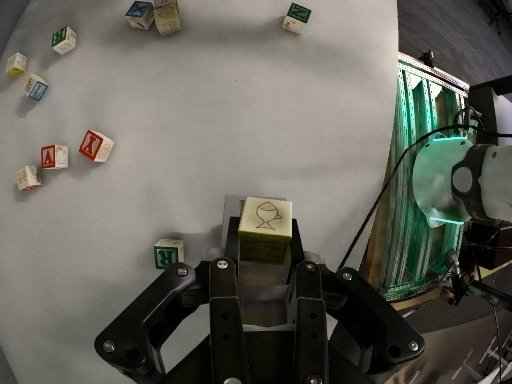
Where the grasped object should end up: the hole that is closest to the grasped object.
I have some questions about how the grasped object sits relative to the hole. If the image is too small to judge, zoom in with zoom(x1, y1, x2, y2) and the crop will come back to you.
zoom(170, 180, 300, 310)
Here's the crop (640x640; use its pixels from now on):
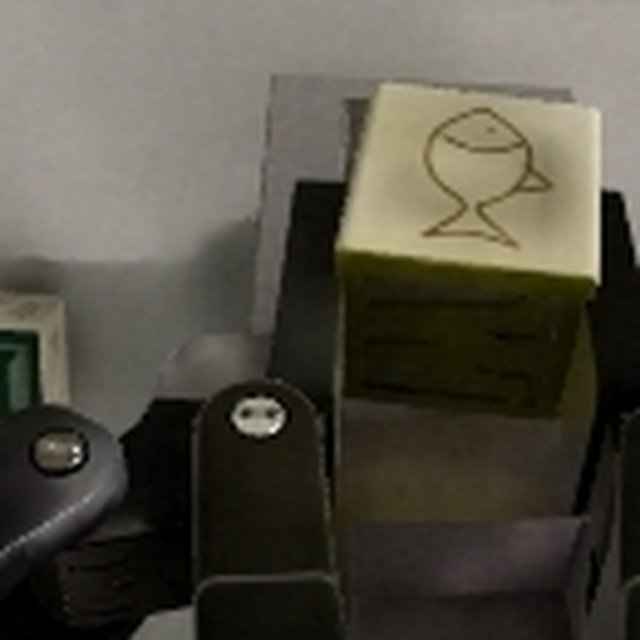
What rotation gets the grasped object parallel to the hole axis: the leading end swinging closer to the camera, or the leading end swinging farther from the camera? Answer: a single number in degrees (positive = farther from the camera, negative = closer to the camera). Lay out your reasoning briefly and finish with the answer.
If it were straight, the grasped object would be seen about 46° from end-on
It's seen about 39° from end-on
Its rear end leans 46 - 39 = 7° closer to the camera, so its leading end points farther from the camera
Answer: -7
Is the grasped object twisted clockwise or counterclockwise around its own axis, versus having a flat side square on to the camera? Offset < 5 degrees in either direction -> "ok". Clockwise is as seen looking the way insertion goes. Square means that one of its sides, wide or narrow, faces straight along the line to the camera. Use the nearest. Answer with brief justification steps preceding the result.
Across its leading end, its midline runs from [350, 309] to [563, 337]
Square to the camera, that would run from [350, 307] to [563, 340]
So it's rolled about 2° counterclockwise
Answer: ok
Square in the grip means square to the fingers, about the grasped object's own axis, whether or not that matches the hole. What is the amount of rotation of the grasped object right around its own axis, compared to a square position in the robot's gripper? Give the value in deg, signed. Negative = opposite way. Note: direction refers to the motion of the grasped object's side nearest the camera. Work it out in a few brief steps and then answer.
Across its leading end, its midline runs from [350, 309] to [563, 337]
Square in the fingers, that would run from [348, 318] to [563, 328]
So it's rolled about 6° left
Answer: -6
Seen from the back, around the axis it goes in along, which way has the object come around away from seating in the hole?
Clockwise
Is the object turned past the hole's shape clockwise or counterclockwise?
clockwise
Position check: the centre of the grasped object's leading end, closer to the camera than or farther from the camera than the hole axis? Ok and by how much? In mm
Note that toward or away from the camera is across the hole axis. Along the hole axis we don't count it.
Closer, 8.8 mm
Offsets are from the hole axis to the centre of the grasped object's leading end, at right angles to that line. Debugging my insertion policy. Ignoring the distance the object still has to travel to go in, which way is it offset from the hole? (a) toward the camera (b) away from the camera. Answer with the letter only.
a
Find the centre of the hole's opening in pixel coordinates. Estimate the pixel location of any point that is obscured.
[450, 340]
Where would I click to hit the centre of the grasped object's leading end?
[457, 324]
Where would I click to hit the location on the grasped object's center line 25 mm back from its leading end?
[476, 198]
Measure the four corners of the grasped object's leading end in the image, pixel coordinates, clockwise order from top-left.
[366, 230], [566, 256], [559, 429], [331, 399]
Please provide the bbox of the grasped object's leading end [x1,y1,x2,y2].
[331, 230, 566, 429]
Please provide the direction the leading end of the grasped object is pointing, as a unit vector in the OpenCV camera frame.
[-0.08, 0.78, 0.62]
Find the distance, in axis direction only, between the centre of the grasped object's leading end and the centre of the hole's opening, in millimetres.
11.8 mm
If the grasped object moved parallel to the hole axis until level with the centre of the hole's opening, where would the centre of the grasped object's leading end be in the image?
[447, 382]
